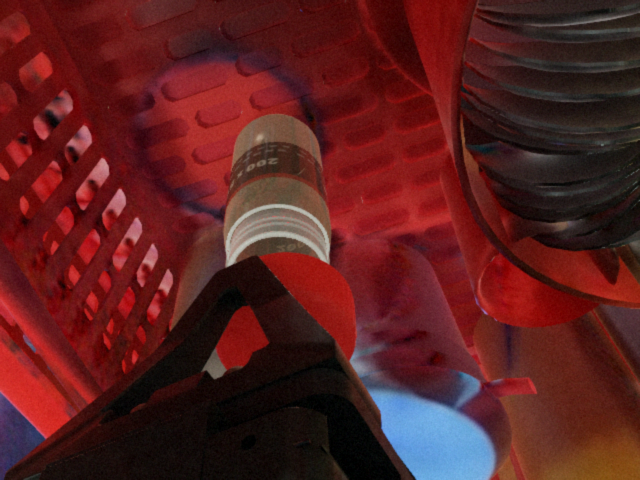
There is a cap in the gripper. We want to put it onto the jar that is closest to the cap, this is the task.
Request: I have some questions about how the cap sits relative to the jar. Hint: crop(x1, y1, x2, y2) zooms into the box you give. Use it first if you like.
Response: crop(210, 170, 400, 360)
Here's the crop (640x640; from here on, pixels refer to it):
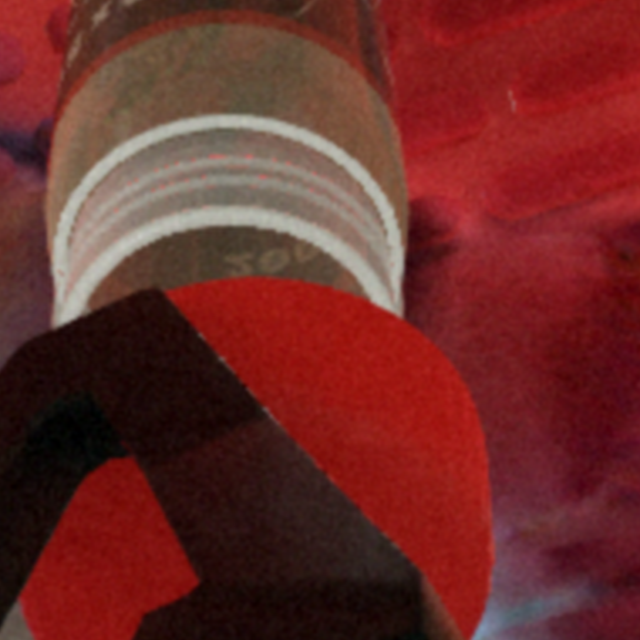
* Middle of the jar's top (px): (229, 356)
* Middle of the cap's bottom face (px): (255, 466)
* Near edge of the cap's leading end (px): (253, 274)
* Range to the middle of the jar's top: 20.8 cm
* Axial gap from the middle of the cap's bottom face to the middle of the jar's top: 1.74 cm
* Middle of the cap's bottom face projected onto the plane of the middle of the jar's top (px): (253, 354)
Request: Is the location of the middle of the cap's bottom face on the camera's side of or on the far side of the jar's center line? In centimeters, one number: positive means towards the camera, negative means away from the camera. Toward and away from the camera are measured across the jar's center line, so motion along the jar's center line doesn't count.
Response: 0.02
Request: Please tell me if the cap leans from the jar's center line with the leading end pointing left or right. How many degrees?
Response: 1° right
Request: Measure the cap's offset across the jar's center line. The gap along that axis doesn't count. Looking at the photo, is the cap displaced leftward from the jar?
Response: No
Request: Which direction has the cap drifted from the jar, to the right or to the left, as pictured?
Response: It has drifted to the right.
